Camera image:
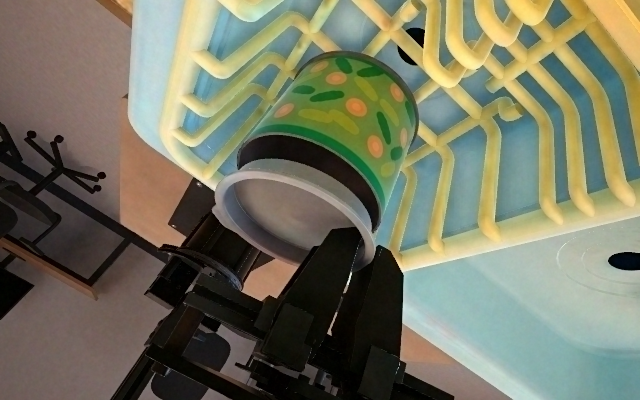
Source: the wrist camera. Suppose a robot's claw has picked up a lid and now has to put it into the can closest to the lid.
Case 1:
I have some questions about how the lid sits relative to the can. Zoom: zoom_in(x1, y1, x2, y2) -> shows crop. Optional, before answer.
zoom_in(210, 10, 500, 300)
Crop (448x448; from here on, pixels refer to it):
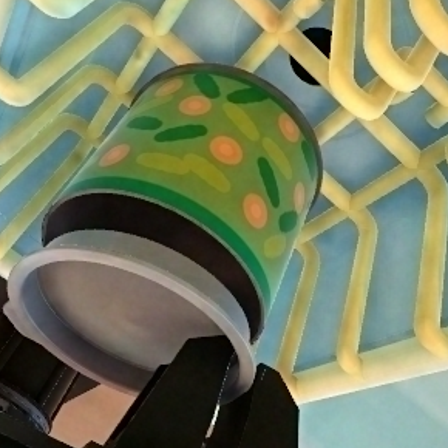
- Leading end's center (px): [140, 309]
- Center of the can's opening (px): [148, 285]
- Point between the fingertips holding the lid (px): [232, 362]
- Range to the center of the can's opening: 13.5 cm
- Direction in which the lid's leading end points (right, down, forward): [0.33, -0.76, 0.56]
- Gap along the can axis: 5.3 mm
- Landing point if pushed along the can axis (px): [149, 295]
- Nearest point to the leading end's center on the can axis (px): [139, 300]
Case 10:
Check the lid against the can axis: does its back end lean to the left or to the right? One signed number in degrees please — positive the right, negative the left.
4.0
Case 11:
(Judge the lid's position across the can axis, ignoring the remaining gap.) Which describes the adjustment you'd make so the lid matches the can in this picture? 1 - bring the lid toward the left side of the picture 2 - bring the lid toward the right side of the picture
1
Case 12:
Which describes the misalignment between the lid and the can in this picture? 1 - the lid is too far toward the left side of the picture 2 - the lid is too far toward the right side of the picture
2
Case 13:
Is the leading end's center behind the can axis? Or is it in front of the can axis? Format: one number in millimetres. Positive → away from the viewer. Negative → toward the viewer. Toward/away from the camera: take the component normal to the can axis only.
3.8
